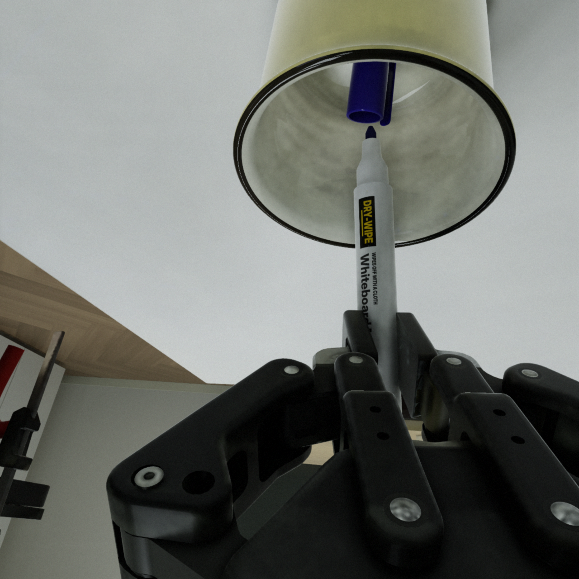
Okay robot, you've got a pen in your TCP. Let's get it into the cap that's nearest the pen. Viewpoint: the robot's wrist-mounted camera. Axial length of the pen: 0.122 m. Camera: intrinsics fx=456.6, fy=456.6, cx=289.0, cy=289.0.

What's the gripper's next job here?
Tilt the pen's rear end 7.8° left and 13.5° away from the camera, pivoting on its leading end. Move the pen 3 mm left and 5 mm away from the camera. Then push it straight in.
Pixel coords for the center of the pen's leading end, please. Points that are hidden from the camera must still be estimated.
(370, 126)
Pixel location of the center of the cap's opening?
(364, 117)
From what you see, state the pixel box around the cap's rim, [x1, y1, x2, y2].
[348, 111, 380, 122]
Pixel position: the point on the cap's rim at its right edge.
(380, 118)
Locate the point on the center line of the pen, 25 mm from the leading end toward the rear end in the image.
(372, 182)
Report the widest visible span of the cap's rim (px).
31
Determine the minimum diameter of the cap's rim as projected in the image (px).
11
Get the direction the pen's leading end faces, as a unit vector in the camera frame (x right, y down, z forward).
[0.01, -0.98, 0.22]
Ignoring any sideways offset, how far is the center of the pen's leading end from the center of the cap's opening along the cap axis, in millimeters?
5 mm
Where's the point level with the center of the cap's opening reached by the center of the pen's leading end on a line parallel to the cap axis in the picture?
(372, 113)
